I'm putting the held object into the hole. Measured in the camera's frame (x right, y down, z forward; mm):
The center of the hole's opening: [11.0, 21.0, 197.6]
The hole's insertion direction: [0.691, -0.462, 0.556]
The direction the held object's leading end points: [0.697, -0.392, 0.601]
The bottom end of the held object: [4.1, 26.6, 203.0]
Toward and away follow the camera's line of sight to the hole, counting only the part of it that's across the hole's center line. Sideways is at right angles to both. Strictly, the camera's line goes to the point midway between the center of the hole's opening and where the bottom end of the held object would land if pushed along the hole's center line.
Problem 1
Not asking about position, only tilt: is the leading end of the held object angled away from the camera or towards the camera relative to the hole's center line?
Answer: Away
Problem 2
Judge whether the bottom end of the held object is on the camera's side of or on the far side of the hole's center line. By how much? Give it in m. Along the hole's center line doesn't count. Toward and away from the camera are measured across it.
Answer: 0.009 m to the far side
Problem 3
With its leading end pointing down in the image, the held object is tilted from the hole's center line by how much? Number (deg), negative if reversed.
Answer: +3
